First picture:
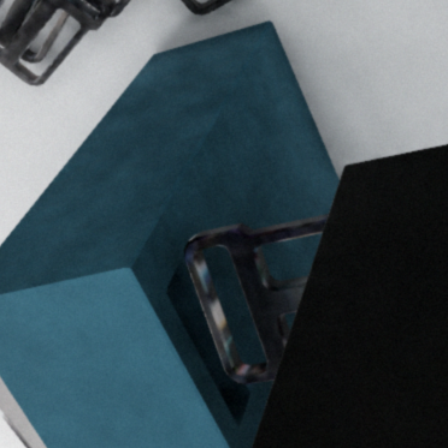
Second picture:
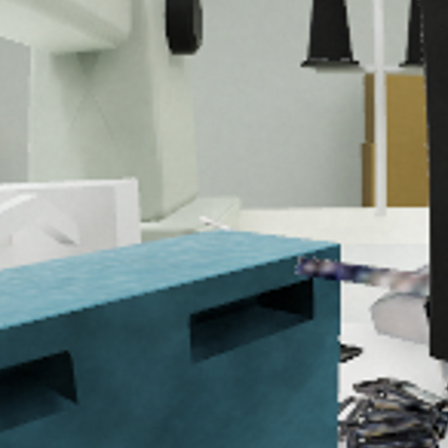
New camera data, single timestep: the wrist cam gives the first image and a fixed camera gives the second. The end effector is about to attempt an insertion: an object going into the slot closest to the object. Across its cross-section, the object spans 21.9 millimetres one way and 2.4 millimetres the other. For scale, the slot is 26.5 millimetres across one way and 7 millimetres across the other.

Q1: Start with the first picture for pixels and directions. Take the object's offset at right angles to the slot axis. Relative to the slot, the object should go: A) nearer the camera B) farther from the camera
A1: B
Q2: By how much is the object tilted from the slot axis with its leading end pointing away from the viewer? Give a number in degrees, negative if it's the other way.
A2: 0
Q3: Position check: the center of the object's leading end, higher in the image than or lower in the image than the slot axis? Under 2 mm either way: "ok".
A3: Higher
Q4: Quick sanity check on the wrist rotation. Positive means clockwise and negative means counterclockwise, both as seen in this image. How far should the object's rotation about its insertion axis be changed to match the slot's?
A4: -14°
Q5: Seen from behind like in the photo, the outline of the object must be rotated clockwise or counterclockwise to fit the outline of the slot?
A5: counterclockwise
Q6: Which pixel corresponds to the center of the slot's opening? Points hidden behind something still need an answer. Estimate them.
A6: [210, 345]
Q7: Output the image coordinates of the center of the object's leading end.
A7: [207, 312]
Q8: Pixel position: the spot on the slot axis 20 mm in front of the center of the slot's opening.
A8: [335, 322]
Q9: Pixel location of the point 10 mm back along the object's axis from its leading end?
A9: [273, 299]
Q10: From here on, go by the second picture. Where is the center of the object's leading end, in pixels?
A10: [334, 269]
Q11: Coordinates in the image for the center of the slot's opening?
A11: [258, 316]
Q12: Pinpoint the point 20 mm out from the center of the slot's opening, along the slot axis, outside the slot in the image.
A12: [376, 344]
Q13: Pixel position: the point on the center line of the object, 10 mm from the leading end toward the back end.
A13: [392, 278]
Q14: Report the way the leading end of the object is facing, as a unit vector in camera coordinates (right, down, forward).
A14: [-0.76, -0.11, 0.64]
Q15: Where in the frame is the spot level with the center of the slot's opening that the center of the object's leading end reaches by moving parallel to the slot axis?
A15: [302, 264]
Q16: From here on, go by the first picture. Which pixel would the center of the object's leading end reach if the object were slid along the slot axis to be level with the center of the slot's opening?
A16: [167, 320]
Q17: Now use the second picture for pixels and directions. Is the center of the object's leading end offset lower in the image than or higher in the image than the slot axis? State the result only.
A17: Higher
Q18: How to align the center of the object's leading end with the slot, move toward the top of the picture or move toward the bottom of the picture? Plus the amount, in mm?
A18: 9.1 mm down
